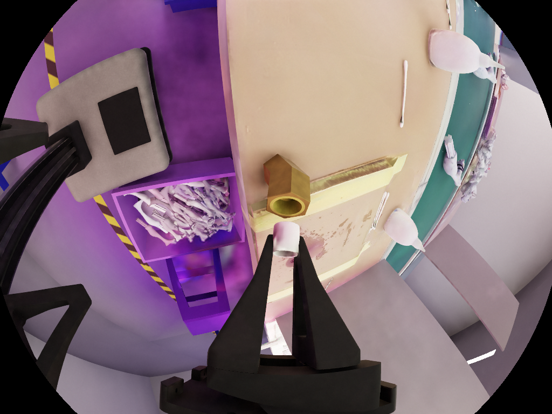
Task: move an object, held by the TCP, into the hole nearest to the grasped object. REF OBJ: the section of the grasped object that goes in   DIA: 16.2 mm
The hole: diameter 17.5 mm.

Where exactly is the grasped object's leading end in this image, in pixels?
(286, 226)
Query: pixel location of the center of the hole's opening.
(287, 206)
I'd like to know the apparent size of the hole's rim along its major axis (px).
29
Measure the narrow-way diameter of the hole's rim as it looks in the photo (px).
16
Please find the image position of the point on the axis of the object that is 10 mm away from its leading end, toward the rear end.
(285, 241)
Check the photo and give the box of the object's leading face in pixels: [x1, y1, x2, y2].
[273, 221, 299, 231]
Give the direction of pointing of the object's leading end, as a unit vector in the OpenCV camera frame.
[0.07, -0.87, 0.49]
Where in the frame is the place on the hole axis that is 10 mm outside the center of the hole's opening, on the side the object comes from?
(286, 221)
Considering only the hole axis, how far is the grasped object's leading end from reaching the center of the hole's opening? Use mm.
8.8 mm
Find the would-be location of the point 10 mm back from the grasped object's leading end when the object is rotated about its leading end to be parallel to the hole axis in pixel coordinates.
(285, 241)
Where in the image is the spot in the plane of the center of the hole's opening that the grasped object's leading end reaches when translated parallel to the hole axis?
(287, 214)
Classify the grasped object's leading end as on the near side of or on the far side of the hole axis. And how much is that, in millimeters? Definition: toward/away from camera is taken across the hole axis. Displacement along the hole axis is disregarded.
8.6 mm to the far side
